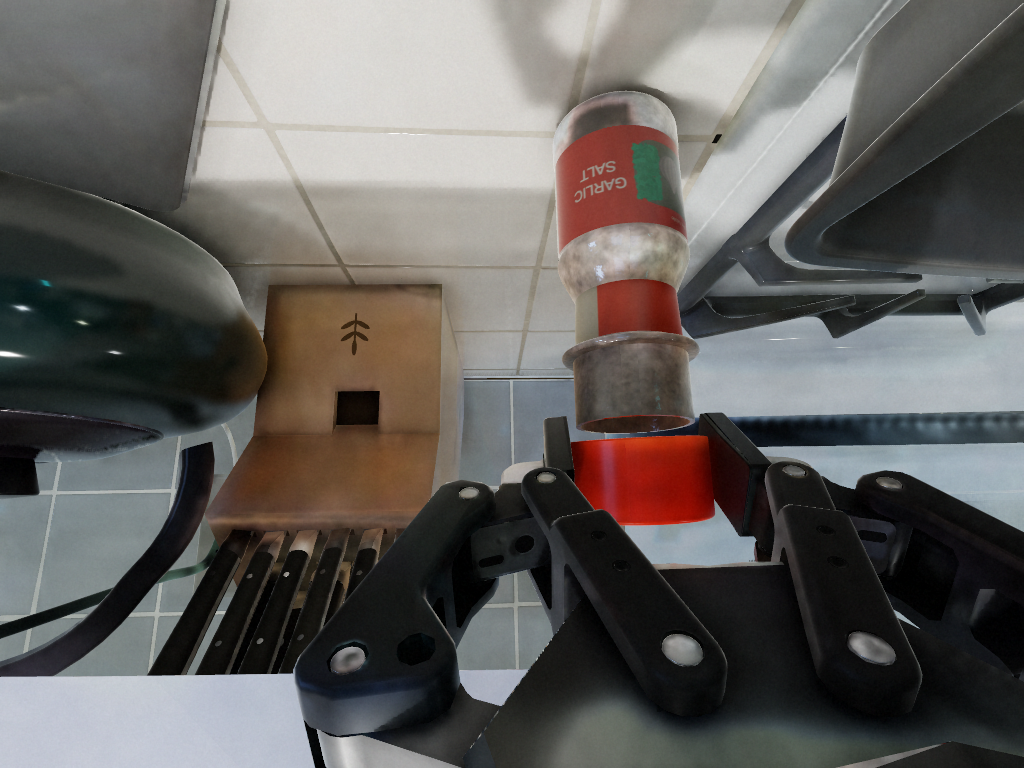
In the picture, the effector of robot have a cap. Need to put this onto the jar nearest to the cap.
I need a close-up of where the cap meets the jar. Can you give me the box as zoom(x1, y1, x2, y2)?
zoom(490, 330, 760, 600)
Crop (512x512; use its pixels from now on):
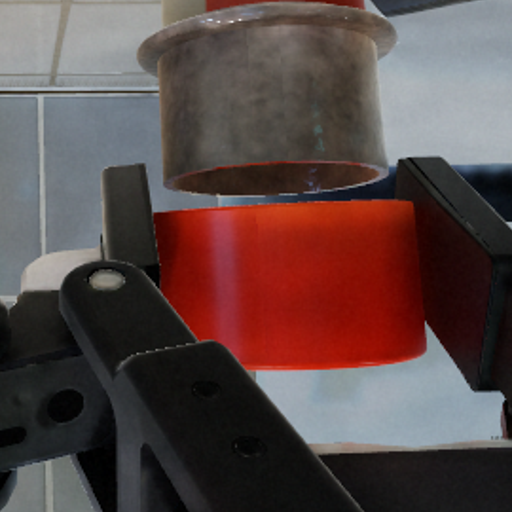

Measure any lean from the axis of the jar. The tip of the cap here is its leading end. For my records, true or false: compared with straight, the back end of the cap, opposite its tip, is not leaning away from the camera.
False

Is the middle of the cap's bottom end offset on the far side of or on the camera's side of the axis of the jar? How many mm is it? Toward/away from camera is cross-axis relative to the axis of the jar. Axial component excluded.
5.9 mm to the camera's side

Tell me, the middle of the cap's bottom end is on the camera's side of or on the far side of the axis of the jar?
camera's side

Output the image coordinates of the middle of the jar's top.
(273, 180)

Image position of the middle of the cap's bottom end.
(275, 208)

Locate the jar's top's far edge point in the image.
(274, 195)

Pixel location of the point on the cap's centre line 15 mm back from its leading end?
(282, 301)

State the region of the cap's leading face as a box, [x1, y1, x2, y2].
[145, 199, 413, 215]

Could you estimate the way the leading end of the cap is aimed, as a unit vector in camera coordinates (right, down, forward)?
[-0.04, -0.99, 0.15]

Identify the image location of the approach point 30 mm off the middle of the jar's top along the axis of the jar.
(286, 361)

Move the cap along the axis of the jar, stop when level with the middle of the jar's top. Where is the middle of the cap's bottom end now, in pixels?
(272, 175)
